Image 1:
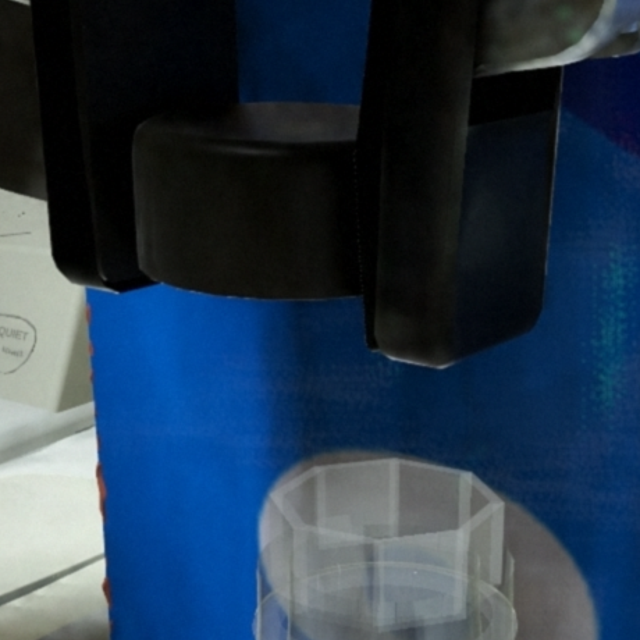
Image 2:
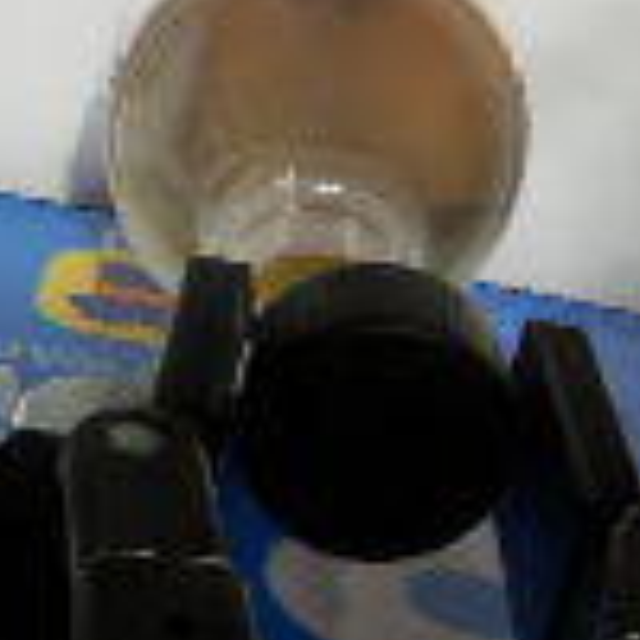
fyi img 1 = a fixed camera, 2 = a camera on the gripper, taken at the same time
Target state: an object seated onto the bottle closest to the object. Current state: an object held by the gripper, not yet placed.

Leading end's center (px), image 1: x=299, y=261
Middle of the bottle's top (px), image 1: x=386, y=497
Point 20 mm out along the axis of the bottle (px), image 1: x=389, y=313
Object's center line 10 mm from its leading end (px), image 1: x=295, y=156
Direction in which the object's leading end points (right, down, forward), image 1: [-0.03, 0.92, 0.38]
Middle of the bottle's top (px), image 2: x=310, y=329
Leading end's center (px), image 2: x=371, y=385
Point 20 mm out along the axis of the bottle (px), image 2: x=307, y=407
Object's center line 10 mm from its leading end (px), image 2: x=375, y=431
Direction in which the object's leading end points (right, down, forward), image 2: [0.04, -0.33, 0.94]
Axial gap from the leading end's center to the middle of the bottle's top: 25.6 mm
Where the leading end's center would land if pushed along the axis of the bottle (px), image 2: x=367, y=287
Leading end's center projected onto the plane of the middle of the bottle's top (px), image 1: x=302, y=505
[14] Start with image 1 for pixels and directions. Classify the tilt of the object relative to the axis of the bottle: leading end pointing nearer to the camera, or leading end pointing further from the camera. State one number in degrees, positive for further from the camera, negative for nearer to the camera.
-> 0
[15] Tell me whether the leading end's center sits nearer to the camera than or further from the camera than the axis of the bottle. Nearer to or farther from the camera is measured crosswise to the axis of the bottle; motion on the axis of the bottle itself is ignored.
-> Nearer
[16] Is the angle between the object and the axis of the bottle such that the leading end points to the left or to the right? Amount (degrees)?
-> Right, 1°
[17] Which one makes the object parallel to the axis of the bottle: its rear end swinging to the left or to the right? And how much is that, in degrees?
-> Right, 1°
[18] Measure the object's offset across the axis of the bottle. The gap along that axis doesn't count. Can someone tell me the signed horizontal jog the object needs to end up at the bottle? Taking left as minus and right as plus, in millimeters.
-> +8.8 mm
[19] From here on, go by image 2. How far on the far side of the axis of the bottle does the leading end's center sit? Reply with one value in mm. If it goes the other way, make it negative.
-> -5.8
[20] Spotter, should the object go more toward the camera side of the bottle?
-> No
